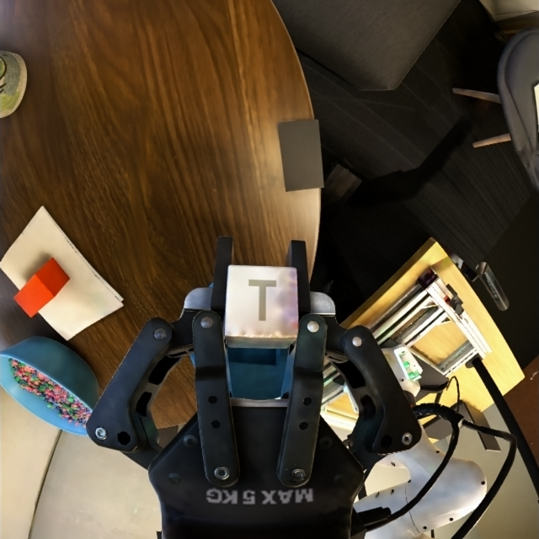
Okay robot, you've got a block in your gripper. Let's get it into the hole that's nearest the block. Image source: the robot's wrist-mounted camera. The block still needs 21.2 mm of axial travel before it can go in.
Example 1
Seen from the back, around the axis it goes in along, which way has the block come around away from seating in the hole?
Counterclockwise
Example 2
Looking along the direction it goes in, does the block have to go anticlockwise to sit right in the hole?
No
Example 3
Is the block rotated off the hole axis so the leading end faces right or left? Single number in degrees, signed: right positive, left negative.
1
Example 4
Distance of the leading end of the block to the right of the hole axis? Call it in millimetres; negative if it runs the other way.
0.0
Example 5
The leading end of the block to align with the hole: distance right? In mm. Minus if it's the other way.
0.0
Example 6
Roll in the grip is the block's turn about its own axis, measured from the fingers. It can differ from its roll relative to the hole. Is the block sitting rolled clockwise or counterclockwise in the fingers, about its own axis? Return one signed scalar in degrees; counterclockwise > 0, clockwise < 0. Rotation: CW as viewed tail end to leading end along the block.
1
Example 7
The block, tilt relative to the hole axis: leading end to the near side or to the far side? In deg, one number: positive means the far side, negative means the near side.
10
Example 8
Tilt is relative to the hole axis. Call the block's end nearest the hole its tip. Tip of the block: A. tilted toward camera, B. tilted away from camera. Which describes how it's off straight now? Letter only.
B
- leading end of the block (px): (258, 318)
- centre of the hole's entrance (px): (253, 336)
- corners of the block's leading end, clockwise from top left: (230, 288), (286, 290), (287, 348), (227, 347)
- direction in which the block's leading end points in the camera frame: [-0.08, 0.41, 0.91]
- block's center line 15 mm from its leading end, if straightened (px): (261, 304)
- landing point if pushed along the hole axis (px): (254, 333)
